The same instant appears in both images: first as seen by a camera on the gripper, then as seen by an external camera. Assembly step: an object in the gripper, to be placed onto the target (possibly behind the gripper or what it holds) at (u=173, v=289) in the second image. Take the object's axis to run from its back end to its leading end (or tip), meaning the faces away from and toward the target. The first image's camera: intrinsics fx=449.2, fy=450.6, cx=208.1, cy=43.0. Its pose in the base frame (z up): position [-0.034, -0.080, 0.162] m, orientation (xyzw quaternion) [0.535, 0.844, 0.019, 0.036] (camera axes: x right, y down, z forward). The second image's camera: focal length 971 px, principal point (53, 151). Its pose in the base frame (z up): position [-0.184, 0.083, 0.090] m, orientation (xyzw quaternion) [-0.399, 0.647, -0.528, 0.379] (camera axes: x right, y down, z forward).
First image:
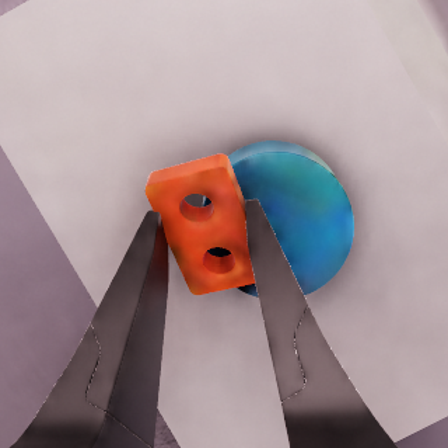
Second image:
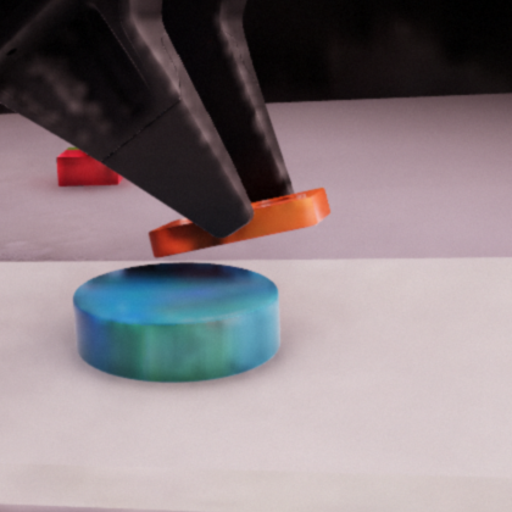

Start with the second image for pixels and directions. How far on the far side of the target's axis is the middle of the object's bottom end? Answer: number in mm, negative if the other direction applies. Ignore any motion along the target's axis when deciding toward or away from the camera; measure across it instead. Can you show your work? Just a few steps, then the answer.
The second image: leading end at (243, 235), target at (173, 289)
The first image: leading end at (209, 218), target at (277, 227)
Let g be the gap along the axis, d the offset away from the second image's camera, and s the offset to the right in the second image
s ≈ 18.3 mm
In the second image it looks 13.5 mm out along the axis: 0.95 g + 0.3 d - 0.01 s = 13.5
In the first image it looks -20.2 mm across the axis (right is positive): -0.94 d - 0.34 s = -20.2
Solving: g = 9.7 mm, d = 14.9 mm
Answer: 14.9

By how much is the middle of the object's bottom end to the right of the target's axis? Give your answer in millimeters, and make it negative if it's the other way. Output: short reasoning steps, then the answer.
Leading end at (243, 235), target at (173, 289)
Gap along the axis ≈ 9.7 mm
Pushed straight on, it lands at (244, 271)
Its miss has a component of 71.4 px right
Scale that way ≈ 3.9 px/mm
Offset = 71.4 / 3.9 = 18.3 mm
Answer: 18.3

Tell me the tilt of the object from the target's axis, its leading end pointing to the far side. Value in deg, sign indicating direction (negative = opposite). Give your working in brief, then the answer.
Leading end at (243, 235)
10 mm back along its center line: (233, 198)
If it were straight, that would be at (241, 198)
The difference has a component of 1.3 px to the far side
At about 0.82 px/mm, that's 1.3 / 0.82 = 1.6 mm
Its back end leans asin(1.6 / 10) = 9° that way, so its leading end points to the near side
Answer: -9

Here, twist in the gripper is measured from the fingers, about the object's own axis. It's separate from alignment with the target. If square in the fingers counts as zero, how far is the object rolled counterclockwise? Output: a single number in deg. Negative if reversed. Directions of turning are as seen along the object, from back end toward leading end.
9

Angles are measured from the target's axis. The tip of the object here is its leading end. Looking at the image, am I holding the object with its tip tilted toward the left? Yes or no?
No

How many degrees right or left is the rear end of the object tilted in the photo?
12° left.

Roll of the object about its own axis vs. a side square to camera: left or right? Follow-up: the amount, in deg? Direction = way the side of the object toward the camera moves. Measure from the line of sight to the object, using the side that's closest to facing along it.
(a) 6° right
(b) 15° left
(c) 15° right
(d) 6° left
b
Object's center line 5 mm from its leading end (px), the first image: (208, 230)
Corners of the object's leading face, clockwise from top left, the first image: (146, 172), (226, 150), (268, 262), (194, 279)
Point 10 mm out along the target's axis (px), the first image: (280, 243)
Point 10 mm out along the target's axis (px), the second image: (171, 251)
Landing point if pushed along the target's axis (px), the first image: (210, 205)
